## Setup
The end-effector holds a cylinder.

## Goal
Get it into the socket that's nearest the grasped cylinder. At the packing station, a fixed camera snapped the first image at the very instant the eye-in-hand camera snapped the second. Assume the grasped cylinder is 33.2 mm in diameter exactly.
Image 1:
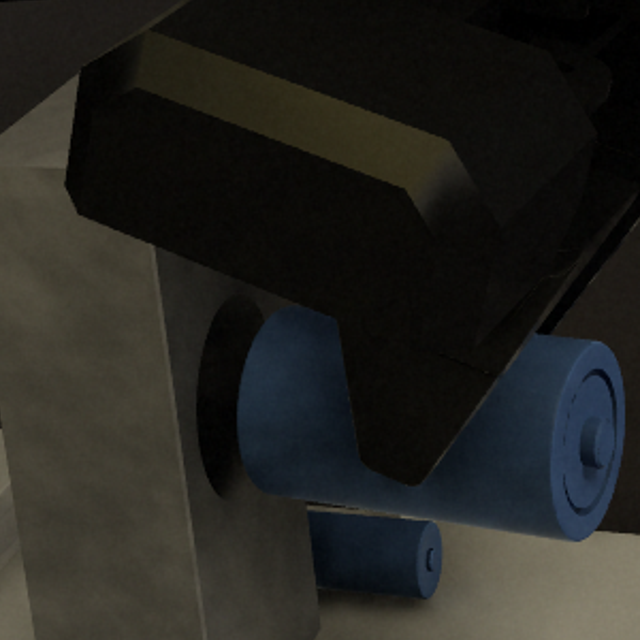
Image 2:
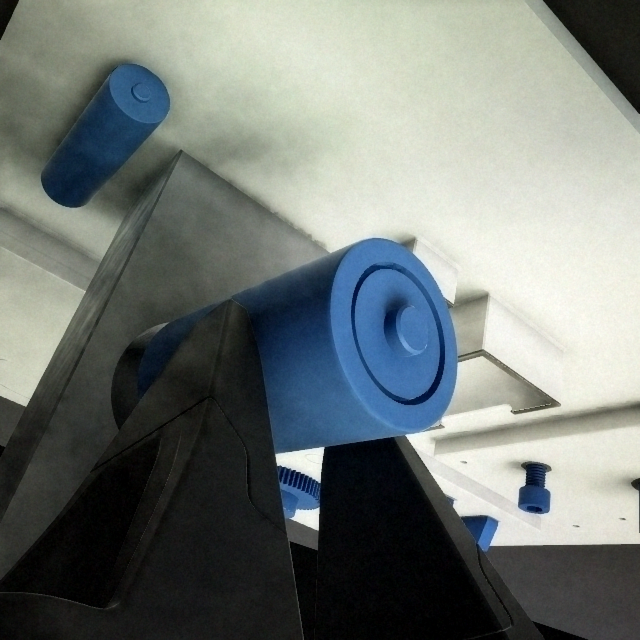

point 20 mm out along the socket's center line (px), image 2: [230, 378]
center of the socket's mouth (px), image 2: [187, 396]
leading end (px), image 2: [201, 389]
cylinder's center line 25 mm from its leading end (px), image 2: [273, 368]
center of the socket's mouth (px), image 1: [236, 397]
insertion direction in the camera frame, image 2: [-0.60, 0.28, 0.75]
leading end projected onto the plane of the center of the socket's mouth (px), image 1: [237, 397]
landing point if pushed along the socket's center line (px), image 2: [186, 395]
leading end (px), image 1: [277, 399]
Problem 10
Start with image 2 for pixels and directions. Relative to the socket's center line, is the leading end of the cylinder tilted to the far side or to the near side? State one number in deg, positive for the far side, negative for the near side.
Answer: -6
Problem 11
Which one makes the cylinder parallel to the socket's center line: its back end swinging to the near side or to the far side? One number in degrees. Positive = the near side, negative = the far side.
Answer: +6
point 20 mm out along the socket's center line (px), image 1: [343, 403]
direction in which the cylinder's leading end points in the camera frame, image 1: [-0.84, -0.08, 0.53]
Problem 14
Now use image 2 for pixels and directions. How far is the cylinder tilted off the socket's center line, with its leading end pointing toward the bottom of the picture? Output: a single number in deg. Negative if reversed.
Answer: -4
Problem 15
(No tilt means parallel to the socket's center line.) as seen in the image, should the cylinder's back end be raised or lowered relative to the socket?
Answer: it should be raised.
